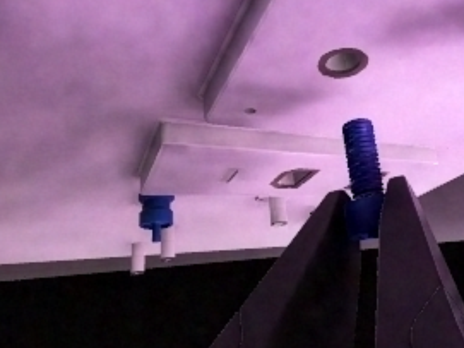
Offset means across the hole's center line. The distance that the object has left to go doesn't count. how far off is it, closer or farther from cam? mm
farther, 9.4 mm
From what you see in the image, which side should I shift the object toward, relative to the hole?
The left
